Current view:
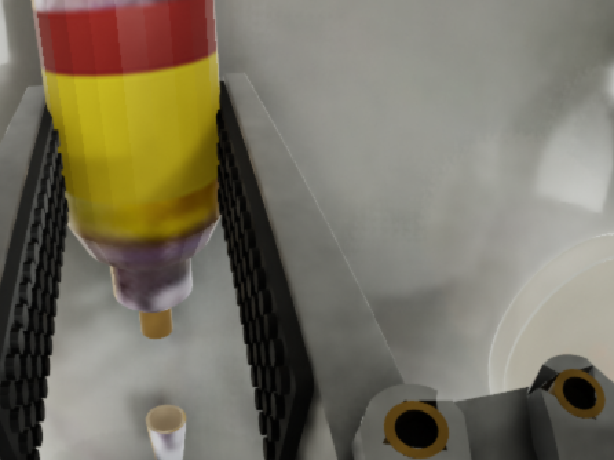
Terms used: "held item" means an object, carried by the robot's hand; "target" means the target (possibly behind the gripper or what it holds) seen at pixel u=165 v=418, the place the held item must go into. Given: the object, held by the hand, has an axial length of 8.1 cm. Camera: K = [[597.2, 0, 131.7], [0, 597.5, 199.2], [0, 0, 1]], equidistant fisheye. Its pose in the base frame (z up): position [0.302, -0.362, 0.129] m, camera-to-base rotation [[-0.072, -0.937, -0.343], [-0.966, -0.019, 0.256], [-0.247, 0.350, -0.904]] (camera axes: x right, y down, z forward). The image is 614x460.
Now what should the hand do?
It's lined up and straight, so slide it straight in.
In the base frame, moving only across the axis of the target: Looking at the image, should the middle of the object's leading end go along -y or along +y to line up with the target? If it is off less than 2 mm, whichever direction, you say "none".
none
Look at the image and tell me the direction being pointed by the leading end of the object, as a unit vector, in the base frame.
[-0.99, 0.00, -0.10]
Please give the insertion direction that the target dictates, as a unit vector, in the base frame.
[-1.00, 0.00, -0.09]
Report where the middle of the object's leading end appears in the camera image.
(157, 329)
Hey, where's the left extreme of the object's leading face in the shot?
(141, 330)
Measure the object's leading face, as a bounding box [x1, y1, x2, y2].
[141, 319, 172, 339]
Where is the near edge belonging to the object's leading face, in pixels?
(157, 339)
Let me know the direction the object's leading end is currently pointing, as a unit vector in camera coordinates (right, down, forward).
[0.10, 0.90, 0.43]
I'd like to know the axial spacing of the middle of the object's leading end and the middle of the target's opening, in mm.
30.0 mm
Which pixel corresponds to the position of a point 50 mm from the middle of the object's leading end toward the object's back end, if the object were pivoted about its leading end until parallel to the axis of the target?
(137, 120)
